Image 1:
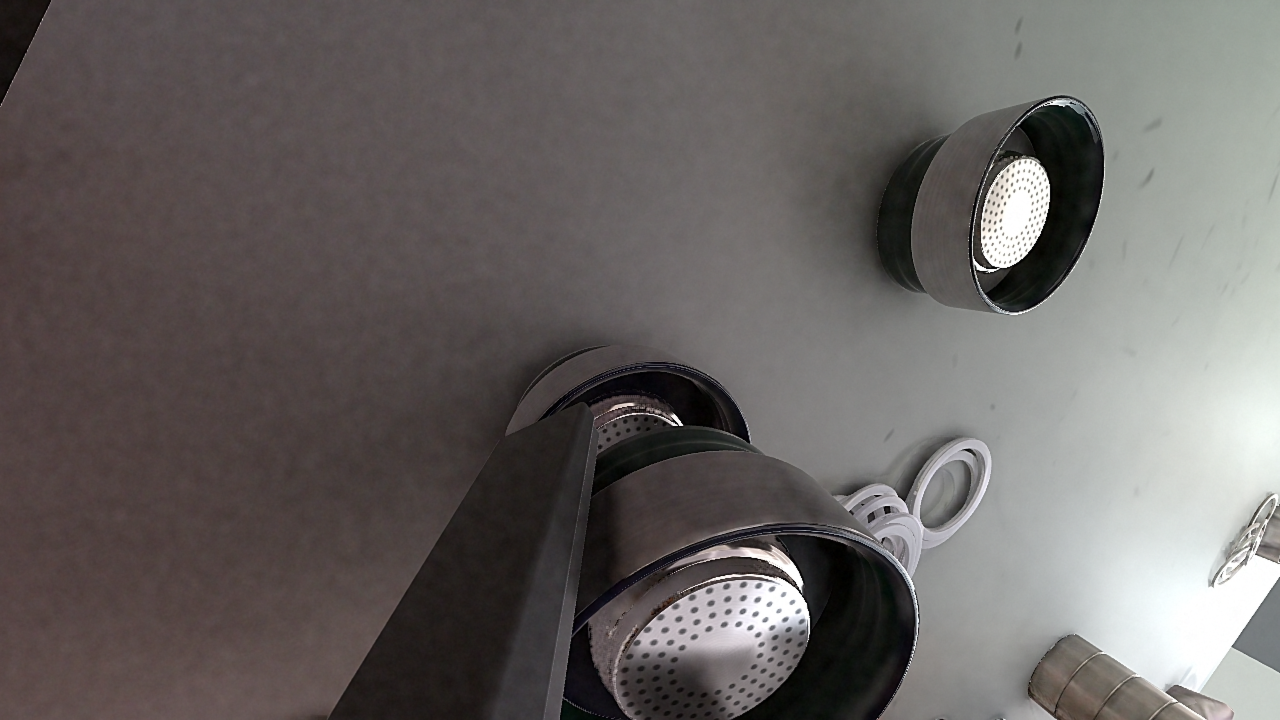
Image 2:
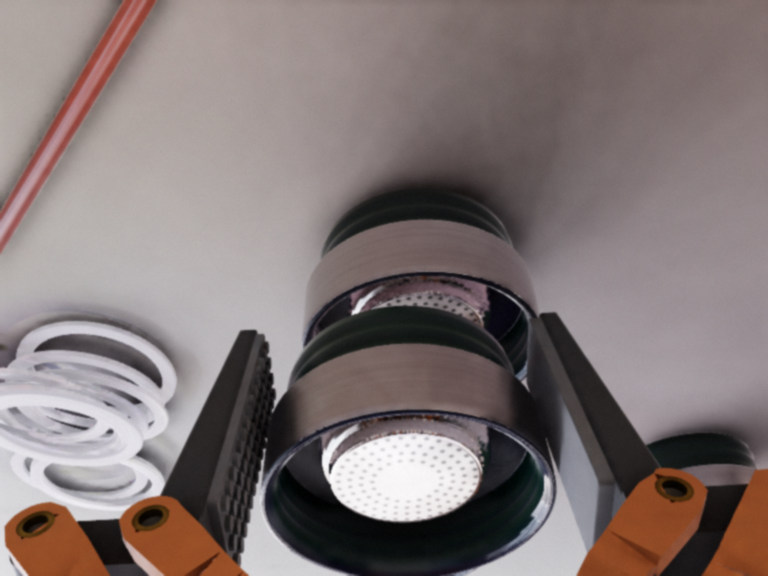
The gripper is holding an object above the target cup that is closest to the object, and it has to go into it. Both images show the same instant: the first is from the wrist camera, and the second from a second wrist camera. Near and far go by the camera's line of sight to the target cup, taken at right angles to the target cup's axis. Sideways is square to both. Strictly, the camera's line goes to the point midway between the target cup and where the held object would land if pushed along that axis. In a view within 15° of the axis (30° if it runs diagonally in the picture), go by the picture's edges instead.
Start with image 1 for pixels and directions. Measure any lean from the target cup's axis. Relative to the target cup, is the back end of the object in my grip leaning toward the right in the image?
No
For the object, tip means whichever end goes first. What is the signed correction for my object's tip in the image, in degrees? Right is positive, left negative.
-9°
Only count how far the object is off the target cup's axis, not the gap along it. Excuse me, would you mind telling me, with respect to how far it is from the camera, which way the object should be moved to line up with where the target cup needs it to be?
Nearer the camera
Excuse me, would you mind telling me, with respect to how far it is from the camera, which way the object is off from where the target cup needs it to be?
Too far from the camera
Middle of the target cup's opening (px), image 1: (642, 488)
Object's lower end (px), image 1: (667, 535)
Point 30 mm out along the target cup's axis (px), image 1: (698, 571)
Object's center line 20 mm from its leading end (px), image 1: (696, 608)
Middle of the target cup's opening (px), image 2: (422, 353)
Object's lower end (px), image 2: (401, 386)
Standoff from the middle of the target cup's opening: 11.6 mm
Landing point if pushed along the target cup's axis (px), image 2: (399, 351)
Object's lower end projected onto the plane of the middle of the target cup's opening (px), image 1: (648, 507)
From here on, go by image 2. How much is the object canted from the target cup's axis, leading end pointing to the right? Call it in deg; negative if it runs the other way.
-1
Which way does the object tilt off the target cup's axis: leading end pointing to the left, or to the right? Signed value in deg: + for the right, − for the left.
-1
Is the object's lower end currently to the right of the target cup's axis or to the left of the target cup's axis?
Left
